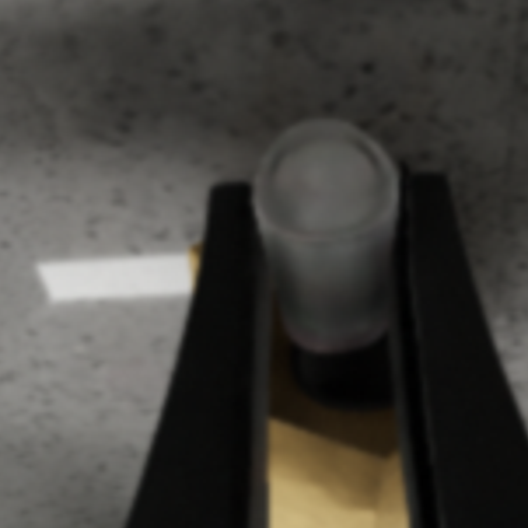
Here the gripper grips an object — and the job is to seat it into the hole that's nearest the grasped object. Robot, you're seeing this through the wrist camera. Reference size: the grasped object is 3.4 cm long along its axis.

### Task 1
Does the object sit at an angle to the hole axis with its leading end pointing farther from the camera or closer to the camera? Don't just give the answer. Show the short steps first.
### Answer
If it were straight, the object would be seen about 37° from end-on
It's seen about 23° from end-on
Its back end leans 37 - 23 = 14° closer to the camera, so its leading end points farther from the camera
Answer: farther
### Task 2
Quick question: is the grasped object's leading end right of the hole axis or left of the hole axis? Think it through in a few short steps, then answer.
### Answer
Leading end at (336, 303), hole at (362, 352)
Gap along the axis ≈ 7.9 mm
Pushed straight in, it lands at (333, 337)
Its miss has a component of 30.3 px left
Scale that way ≈ 7.09 px/mm
Offset = 30.3 / 7.09 = 4.3 mm
Answer: left
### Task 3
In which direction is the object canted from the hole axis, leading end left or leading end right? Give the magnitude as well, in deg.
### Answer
right, 3°
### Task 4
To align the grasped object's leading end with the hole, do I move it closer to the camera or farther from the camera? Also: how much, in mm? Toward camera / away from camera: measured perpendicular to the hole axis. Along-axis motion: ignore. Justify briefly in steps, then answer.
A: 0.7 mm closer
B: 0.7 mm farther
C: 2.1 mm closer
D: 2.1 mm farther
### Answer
Leading end at (336, 303), hole at (362, 352)
Gap along the axis ≈ 7.9 mm
Pushed straight in, it lands at (333, 337)
Its miss has a component of 12.0 px farther from the camera
Scale that way ≈ 5.8 px/mm
Offset = 12.0 / 5.8 = 2.1 mm
Answer: C
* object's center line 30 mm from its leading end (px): (326, 195)
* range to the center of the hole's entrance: 14.3 cm
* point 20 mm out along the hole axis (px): (373, 261)
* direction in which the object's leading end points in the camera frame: [0.02, 0.36, 0.93]
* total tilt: 15°
